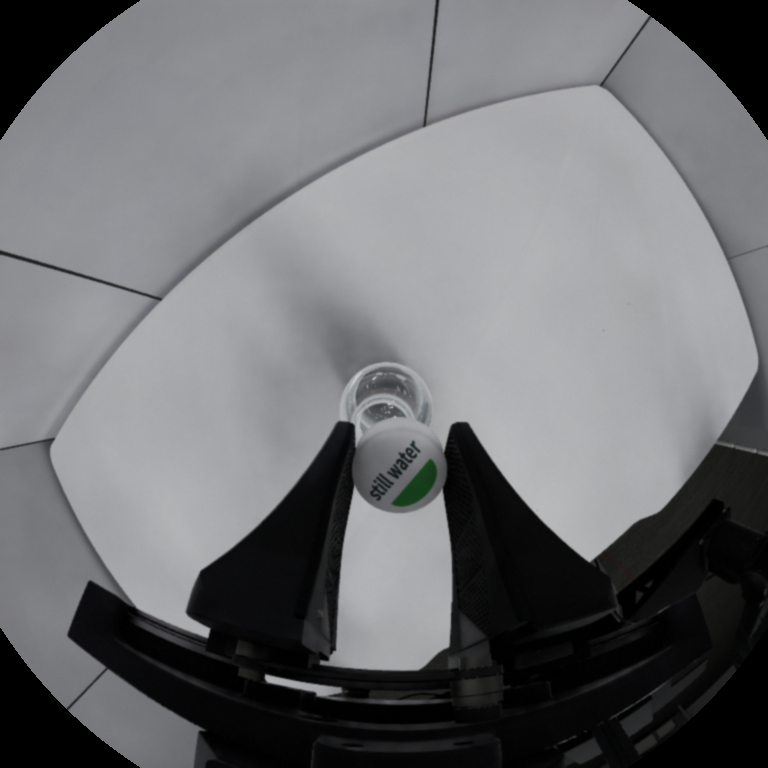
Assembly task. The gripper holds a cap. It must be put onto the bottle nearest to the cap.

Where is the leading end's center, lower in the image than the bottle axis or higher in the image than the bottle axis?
Lower
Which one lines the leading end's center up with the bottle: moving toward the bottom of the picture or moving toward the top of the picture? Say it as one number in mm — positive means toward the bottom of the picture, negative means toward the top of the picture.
-7.8
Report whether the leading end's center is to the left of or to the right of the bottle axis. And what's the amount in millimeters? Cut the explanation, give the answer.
Right, 6.3 mm
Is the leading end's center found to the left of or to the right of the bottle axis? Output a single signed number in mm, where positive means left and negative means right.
-6.3
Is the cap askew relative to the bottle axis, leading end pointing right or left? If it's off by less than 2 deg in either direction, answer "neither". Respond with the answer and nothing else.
neither
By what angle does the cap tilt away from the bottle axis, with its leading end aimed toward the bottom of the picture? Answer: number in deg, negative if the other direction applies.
-8
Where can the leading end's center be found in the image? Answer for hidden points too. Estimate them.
(399, 459)
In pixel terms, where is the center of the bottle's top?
(382, 430)
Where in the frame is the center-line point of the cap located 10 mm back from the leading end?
(399, 471)
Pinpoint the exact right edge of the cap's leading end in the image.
(443, 459)
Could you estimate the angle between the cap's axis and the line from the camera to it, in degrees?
23 deg
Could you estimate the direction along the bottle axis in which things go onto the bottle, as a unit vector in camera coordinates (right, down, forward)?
[0.03, -0.03, 1.00]
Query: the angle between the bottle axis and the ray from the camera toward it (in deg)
11 deg
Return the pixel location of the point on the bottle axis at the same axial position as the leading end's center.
(381, 438)
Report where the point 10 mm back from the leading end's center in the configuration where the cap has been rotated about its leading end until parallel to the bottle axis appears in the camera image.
(399, 467)
